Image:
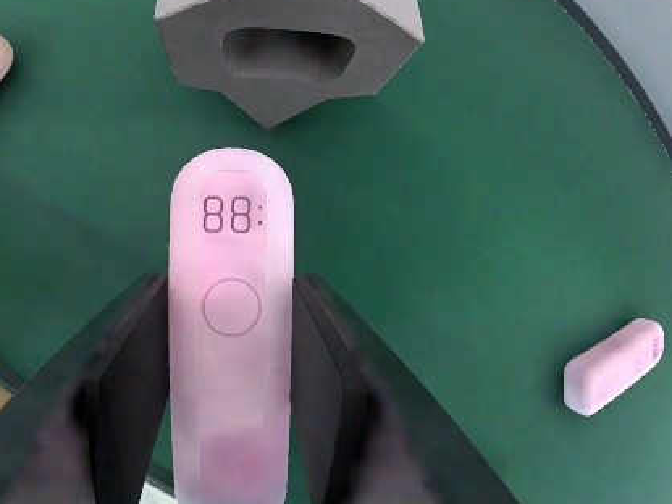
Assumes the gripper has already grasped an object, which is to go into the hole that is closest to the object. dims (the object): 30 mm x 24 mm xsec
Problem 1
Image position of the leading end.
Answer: (232, 157)
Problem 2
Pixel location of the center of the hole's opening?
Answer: (285, 57)
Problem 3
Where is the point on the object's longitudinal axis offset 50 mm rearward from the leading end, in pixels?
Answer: (230, 347)
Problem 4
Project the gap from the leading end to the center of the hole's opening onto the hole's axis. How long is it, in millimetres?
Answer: 25.1 mm
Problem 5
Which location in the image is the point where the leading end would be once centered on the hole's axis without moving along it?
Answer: (286, 146)
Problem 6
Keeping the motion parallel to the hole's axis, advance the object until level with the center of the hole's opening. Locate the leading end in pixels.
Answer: (234, 75)
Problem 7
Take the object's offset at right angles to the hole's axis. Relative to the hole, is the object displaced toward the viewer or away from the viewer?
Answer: Away from the viewer
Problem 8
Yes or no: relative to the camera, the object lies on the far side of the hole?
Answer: Yes
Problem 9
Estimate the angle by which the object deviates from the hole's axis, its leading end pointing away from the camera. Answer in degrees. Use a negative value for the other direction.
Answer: 5.6
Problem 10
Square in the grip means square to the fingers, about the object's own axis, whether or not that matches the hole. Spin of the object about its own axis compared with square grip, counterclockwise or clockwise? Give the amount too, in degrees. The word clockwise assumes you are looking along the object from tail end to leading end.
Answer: clockwise, 2.3°
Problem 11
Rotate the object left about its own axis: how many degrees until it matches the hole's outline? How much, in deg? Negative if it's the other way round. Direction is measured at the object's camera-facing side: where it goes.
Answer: 1.9
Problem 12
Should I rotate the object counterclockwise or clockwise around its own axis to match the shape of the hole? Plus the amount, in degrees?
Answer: counterclockwise, 1.9°
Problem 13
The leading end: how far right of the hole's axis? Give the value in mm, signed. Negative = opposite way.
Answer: -13.4
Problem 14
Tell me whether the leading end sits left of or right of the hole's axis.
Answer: left
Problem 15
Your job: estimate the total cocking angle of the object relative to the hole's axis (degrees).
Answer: 5.6°
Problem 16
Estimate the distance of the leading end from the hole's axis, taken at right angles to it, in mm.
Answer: 17.4 mm
